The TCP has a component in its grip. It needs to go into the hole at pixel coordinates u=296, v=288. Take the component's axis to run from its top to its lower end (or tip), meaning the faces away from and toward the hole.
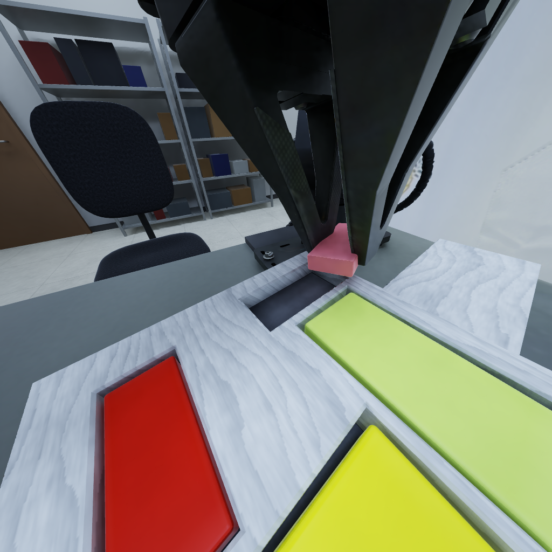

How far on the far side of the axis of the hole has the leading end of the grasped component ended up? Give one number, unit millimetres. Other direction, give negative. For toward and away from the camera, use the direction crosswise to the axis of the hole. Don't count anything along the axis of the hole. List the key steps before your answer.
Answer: Lower end at (343, 251), hole at (296, 288)
Gap along the axis ≈ 7.5 mm
Pushed straight in, it lands at (341, 264)
Its miss has a component of 28.1 px away from the camera
Scale that way ≈ 1.22 px/mm
Offset = 28.1 / 1.22 = 23.0 mm
So: 23.0
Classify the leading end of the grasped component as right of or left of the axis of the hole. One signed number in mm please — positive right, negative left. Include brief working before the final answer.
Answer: Lower end at (343, 251), hole at (296, 288)
Gap along the axis ≈ 7.5 mm
Pushed straight in, it lands at (341, 264)
Its miss has a component of 41.8 px right
Scale that way ≈ 2.11 px/mm
Offset = 41.8 / 2.11 = 19.8 mm
So: 19.8
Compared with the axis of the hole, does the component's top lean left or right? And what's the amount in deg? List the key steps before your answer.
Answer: Lower end at (343, 251)
10 mm back along its center line: (344, 232)
If it were straight, that would be at (347, 233)
The difference has a component of 2.5 px left
At about 2.26 px/mm, that's 2.5 / 2.26 = 1.1 mm
Its top leans asin(1.1 / 10) = 6° that way, so its lower end points right
So: 6° left
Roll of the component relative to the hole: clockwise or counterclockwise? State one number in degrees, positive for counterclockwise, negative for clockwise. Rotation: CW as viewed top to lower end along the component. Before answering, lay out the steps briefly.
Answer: Across its lower end, its midline runs from (325, 249) to (364, 254)
Matched to the hole, that would run from (328, 247) to (361, 257)
So it's rolled about 19° counterclockwise
So: 19
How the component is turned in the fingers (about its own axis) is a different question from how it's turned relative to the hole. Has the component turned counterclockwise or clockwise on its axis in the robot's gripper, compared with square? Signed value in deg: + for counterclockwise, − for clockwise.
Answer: 10
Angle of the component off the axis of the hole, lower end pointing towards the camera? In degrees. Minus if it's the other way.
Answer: 3
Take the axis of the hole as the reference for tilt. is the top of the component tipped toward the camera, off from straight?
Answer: no
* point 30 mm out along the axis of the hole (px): (297, 223)
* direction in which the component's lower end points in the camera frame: [0.15, 0.84, 0.53]
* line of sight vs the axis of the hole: 49°
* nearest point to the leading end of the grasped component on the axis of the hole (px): (296, 274)
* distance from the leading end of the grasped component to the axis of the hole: 30.5 mm
